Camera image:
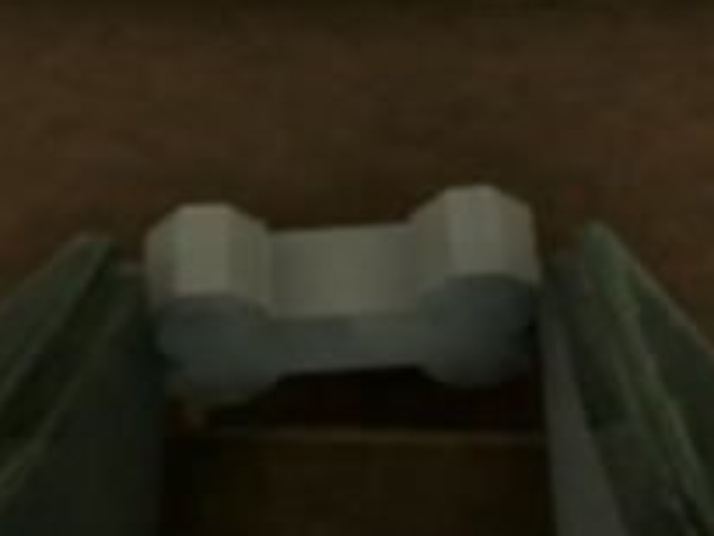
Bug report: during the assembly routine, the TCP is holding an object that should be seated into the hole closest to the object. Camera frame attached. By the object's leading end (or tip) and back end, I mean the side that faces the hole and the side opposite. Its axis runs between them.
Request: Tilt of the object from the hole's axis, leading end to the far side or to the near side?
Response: far side
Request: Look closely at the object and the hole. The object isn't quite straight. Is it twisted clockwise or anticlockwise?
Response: anticlockwise
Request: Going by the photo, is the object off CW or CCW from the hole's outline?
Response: It's off 6° CCW.
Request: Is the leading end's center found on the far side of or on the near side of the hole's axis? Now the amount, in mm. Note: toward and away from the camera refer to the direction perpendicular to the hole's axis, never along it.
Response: 0 mm
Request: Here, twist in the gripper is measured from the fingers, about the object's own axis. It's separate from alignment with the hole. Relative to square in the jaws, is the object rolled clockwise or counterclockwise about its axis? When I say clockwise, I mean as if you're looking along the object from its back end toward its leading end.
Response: counterclockwise
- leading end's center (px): x=348, y=350
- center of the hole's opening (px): x=370, y=376
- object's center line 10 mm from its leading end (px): x=343, y=289
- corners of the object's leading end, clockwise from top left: x=183, y=313, x=507, y=289, x=519, y=388, x=181, y=414
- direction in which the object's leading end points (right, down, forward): [0.02, 0.66, 0.75]
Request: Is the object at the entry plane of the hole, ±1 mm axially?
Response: no
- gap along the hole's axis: 5 mm
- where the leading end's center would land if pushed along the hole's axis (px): x=351, y=382
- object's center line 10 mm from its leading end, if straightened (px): x=343, y=282
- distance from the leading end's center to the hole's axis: 2 mm
